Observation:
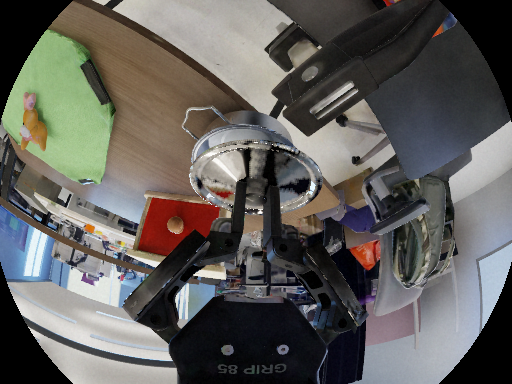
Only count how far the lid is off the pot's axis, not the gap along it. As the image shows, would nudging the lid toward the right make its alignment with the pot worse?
Yes
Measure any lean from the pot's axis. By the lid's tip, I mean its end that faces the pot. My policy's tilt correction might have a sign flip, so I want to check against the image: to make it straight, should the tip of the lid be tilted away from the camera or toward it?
The tip should be tilted away from the camera.
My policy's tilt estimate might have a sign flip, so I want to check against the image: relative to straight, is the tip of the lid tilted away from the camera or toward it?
The tip is tilted toward the camera.
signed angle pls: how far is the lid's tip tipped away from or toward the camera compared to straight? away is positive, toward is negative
-2°
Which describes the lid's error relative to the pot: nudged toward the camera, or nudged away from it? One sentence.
It's nudged toward the camera.
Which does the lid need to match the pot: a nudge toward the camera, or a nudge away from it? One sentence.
It needs a nudge away from the camera.
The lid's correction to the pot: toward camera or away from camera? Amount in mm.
Away from camera, 14 mm.
